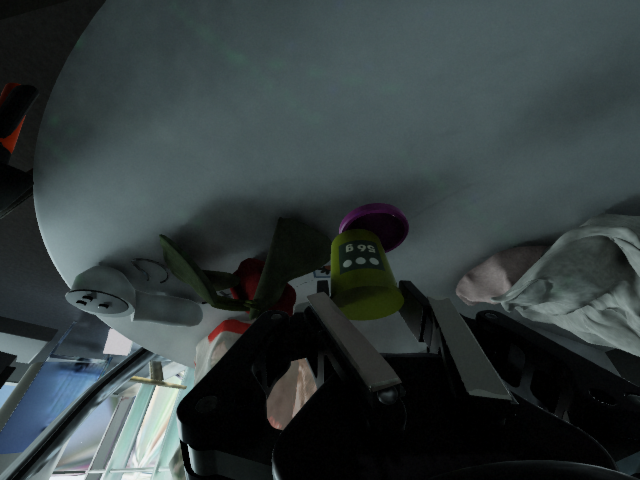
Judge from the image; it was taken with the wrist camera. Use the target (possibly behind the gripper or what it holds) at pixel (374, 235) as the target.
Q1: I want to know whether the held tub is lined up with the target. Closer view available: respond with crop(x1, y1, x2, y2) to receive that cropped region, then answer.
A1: crop(290, 170, 440, 320)
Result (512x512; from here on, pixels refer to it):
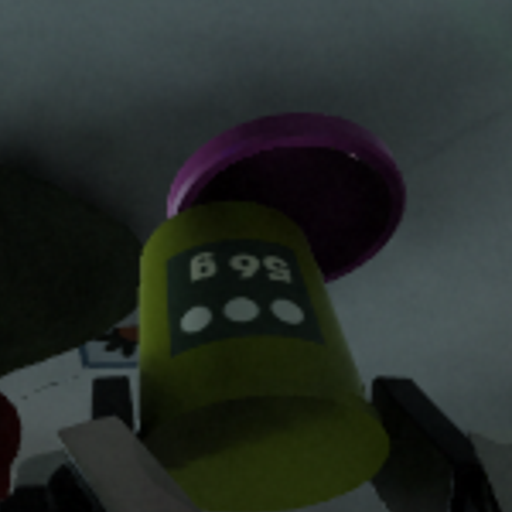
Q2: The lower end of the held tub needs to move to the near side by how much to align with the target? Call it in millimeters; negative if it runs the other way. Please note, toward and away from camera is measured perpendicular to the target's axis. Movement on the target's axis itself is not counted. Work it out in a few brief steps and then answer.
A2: Leading end at (223, 256), target at (287, 221)
Gap along the axis ≈ 0.6 mm
Pushed straight in, it lands at (223, 254)
Its miss has a component of 21.2 px to the far side
Scale that way ≈ 3.03 px/mm
Offset = 21.2 / 3.03 = 7.0 mm
Answer: 7.0
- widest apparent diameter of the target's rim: 202 px
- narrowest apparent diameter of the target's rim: 134 px
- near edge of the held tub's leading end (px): (211, 200)
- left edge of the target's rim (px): (188, 238)
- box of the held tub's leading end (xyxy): [140, 198, 307, 306]
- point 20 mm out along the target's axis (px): (302, 295)
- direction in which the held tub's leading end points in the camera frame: [0.00, -0.75, 0.66]
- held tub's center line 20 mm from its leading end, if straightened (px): (233, 329)
